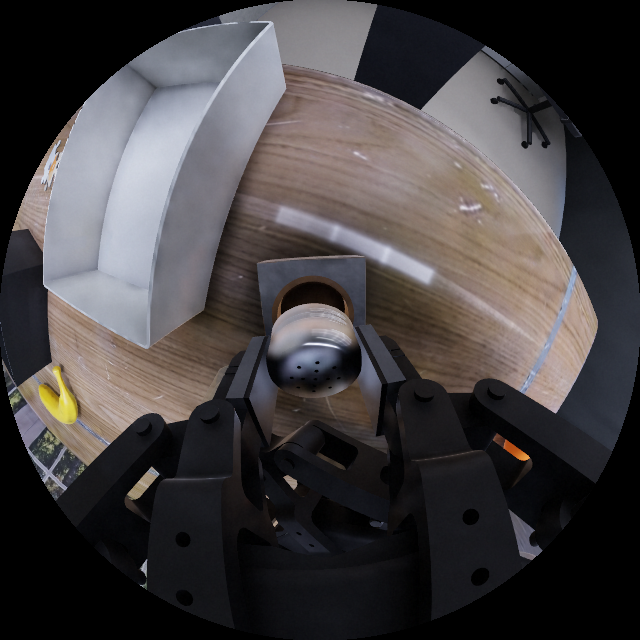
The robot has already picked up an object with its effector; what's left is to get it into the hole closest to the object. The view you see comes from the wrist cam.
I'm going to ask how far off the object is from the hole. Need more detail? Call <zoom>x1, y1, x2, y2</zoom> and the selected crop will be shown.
<zoom>210, 250, 360, 400</zoom>
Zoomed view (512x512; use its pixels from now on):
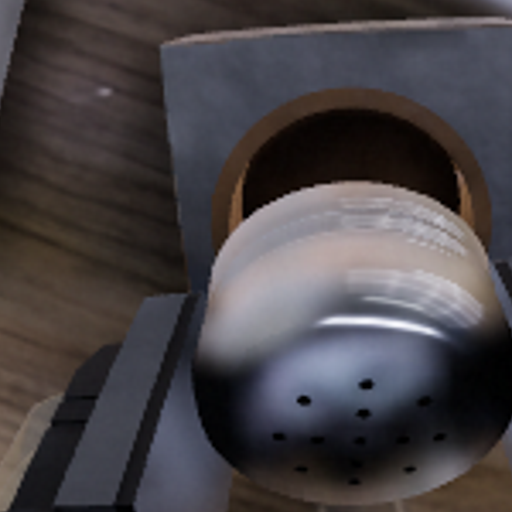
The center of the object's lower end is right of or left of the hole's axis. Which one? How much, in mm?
0 mm
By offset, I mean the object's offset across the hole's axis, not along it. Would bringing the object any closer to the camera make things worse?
No
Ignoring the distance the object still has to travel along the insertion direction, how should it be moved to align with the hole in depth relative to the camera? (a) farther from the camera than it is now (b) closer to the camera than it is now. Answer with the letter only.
b
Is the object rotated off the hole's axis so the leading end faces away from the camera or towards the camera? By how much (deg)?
Towards, 19°
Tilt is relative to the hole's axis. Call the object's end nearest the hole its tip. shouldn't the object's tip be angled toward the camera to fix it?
no
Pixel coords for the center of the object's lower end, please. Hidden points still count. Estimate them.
[351, 299]
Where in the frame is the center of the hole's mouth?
[351, 229]
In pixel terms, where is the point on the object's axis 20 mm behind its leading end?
[360, 435]
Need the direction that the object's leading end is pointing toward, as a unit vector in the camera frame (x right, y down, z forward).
[-0.07, -0.62, 0.79]
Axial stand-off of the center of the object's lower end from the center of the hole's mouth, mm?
22 mm
